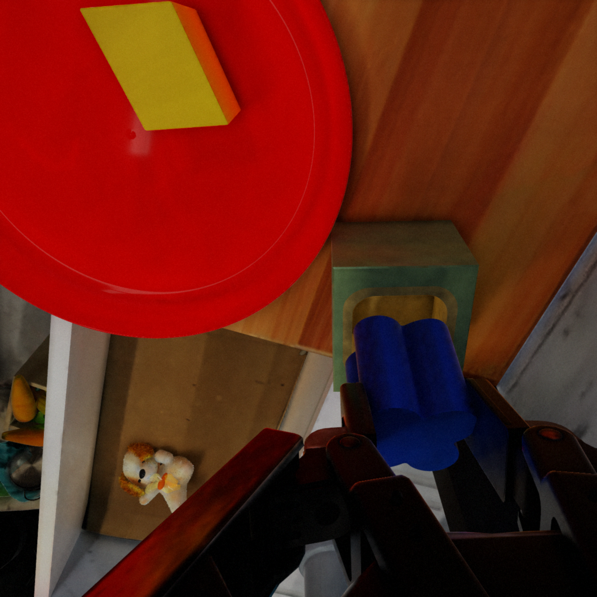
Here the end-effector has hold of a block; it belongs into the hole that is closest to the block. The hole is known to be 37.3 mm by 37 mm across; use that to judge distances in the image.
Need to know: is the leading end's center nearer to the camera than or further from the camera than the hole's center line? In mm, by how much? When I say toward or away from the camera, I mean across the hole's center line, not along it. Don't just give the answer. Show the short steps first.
Leading end at (395, 350), hole at (398, 335)
Gap along the axis ≈ 12.4 mm
Pushed straight in, it lands at (391, 332)
Its miss has a component of 5.1 px nearer to the camera
Scale that way ≈ 2.07 px/mm
Offset = 5.1 / 2.07 = 2.5 mm
=> Nearer, 2.5 mm
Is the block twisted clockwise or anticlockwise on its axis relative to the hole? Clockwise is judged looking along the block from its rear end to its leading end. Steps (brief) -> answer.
Across its leading end, its midline runs from (349, 347) to (440, 352)
Matched to the hole, that would run from (348, 351) to (442, 348)
So it's rolled about 8° clockwise
=> Clockwise
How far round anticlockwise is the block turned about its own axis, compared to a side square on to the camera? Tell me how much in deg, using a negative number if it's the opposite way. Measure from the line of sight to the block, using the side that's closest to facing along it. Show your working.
Across its leading end, its midline runs from (349, 347) to (440, 352)
Square to the camera, that would run from (349, 358) to (442, 341)
So it's rolled about 20° clockwise
=> -20
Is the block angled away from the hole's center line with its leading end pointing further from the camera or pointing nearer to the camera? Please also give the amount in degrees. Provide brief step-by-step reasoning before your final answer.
If it were straight, the block would be seen about 36° from end-on
It's seen about 49° from end-on
Its rear end leans 49 - 36 = 13° further from the camera, so its leading end points nearer to the camera
=> Nearer, 13°
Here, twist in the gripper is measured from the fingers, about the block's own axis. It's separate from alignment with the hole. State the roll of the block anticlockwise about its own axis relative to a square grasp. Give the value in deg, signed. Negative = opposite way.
-9
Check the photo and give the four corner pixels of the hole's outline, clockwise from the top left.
(352, 295), (449, 294), (440, 372), (351, 372)
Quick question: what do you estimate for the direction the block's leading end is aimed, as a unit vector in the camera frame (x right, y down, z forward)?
[0.00, -0.67, 0.74]
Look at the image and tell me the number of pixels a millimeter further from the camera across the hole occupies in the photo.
2.1
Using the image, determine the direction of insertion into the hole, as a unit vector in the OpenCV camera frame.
[0.05, -0.49, 0.87]
